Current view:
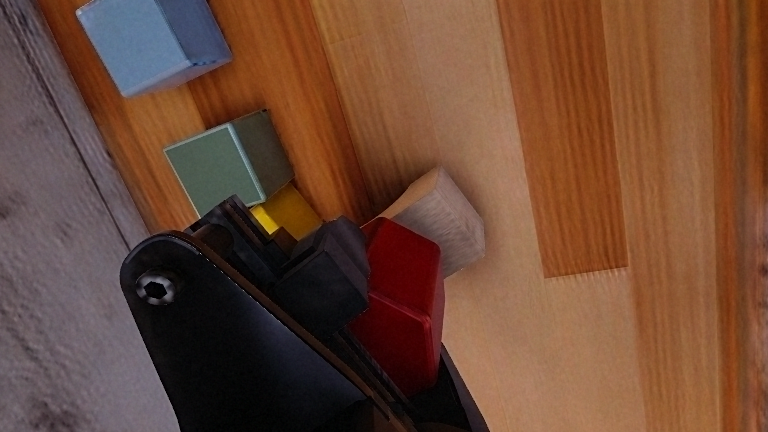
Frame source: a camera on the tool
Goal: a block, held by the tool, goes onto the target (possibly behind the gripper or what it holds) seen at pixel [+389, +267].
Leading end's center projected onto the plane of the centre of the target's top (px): [390, 262]
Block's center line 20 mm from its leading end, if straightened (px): [375, 308]
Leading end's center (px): [386, 273]

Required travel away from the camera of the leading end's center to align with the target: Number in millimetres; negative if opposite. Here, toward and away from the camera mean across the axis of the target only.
+1.9

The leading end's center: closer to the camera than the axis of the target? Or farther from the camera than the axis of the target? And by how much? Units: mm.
1.9 mm closer
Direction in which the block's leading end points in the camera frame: [0.18, -0.37, 0.91]
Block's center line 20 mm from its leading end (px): [375, 307]
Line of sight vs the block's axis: 31 degrees
